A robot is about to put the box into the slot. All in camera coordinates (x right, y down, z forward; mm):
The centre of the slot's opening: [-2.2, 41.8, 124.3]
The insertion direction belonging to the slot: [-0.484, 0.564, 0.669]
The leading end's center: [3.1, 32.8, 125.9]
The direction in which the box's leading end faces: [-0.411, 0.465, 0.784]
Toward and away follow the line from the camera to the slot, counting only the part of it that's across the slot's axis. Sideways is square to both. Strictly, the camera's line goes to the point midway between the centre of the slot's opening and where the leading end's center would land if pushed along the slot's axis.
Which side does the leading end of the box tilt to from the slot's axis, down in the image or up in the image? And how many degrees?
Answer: Up, 3.5°
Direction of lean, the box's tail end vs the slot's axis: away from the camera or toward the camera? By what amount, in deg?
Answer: Toward, 9.0°
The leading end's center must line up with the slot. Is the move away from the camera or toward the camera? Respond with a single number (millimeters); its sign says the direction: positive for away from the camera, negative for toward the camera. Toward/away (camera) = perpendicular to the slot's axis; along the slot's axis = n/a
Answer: -7.1
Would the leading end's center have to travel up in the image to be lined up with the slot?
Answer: No
